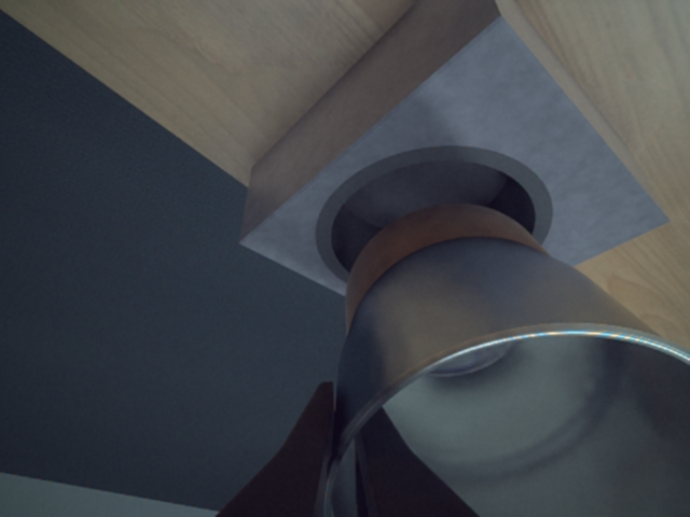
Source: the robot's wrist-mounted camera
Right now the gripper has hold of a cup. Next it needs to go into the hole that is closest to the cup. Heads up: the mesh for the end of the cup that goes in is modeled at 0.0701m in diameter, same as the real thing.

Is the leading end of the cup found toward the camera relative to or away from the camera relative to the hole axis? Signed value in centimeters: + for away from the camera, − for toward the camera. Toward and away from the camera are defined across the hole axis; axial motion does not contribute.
0.63

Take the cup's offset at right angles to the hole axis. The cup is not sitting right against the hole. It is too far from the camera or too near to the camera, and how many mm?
Too far from the camera, by 6.3 mm.

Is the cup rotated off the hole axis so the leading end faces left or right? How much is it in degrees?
Left, 6.6°

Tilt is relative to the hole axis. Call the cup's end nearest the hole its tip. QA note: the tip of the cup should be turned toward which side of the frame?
Right

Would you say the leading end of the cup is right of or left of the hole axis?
Right

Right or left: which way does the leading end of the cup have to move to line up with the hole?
Left

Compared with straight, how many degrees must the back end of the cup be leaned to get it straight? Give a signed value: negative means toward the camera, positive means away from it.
+28.2°

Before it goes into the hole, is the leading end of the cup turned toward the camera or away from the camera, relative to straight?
away

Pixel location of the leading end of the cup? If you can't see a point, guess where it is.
x=446, y=300

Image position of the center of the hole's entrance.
x=430, y=238

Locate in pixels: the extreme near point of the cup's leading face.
x=425, y=206

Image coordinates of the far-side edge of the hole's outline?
x=439, y=292

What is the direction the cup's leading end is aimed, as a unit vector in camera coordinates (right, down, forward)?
[0.00, -0.39, 0.92]

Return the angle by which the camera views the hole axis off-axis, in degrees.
50.4°

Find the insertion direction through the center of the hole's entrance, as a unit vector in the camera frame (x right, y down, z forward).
[0.00, -0.79, 0.61]

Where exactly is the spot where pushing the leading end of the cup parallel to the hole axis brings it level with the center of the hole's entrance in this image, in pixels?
x=437, y=247

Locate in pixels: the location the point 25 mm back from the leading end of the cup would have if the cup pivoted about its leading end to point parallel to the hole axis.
x=457, y=367
